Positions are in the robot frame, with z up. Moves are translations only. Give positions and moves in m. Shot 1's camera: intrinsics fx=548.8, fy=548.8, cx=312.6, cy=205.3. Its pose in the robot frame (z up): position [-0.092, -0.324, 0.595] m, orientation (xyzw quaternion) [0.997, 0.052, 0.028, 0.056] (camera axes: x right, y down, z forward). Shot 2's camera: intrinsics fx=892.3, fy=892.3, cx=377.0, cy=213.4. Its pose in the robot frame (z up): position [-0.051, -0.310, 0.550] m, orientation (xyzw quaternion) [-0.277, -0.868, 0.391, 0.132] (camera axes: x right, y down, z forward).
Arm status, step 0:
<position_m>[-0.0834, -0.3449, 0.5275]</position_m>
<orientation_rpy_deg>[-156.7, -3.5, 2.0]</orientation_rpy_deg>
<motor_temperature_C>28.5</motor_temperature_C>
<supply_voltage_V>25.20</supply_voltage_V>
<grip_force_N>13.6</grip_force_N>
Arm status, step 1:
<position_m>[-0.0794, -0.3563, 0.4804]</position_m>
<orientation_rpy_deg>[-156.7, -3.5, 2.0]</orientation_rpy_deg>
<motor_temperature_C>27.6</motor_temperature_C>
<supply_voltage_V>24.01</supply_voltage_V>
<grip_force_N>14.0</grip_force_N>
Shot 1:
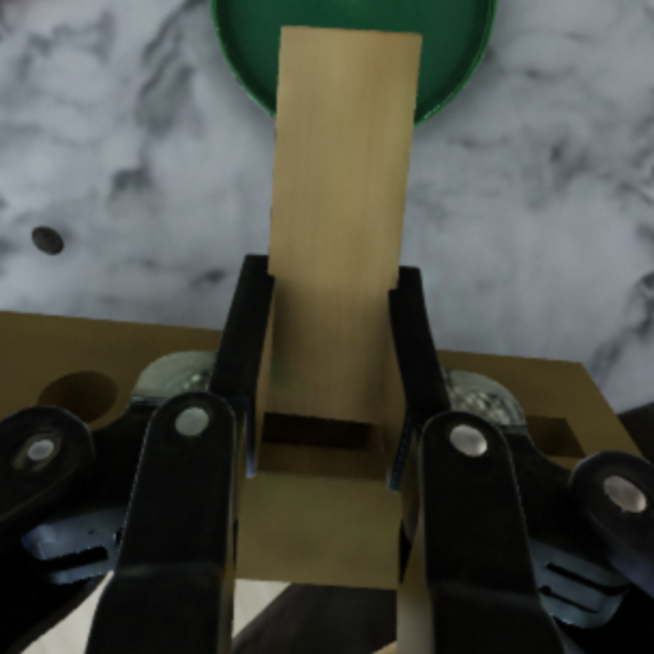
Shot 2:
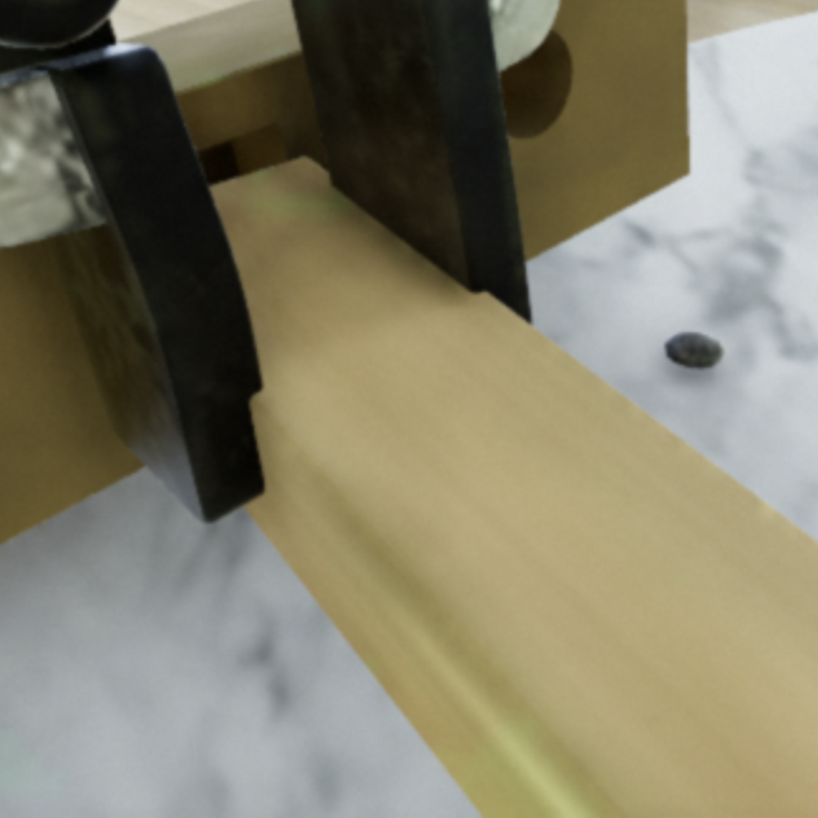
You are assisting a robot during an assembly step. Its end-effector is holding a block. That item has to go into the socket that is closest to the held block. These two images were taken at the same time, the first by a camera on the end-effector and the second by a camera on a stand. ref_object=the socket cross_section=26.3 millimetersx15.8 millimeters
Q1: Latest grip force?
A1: 14.0 N
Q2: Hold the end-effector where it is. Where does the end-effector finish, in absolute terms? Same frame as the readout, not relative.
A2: [-0.0794, -0.3563, 0.4804]
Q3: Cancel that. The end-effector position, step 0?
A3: [-0.0834, -0.3449, 0.5275]
